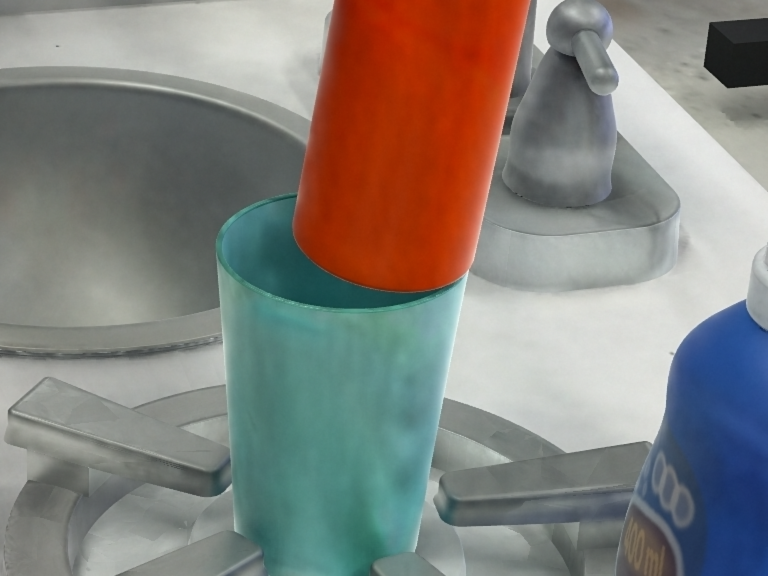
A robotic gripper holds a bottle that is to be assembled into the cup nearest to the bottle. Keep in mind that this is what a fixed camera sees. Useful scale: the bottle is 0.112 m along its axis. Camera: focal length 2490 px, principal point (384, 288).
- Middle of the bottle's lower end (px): (382, 243)
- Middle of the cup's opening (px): (343, 248)
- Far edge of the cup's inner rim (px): (348, 193)
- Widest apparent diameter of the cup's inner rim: 242 px
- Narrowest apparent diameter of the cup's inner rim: 113 px
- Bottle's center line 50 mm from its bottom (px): (430, 8)
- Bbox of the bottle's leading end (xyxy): [291, 195, 473, 295]
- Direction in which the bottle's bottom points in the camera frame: [-0.17, 0.83, 0.53]
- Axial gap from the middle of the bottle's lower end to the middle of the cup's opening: 3 mm
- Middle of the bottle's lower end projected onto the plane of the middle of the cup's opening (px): (381, 256)
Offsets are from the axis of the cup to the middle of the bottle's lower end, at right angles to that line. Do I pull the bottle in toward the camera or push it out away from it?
Push it out away from the camera, 2 mm.
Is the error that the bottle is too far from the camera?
No
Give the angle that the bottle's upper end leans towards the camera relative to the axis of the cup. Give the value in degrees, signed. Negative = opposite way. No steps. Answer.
4
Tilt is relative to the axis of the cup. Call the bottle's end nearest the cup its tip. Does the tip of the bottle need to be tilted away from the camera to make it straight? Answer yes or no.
no
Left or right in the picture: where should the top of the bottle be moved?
Left
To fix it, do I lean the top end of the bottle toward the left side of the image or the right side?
Left side
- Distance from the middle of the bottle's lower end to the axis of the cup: 8 mm
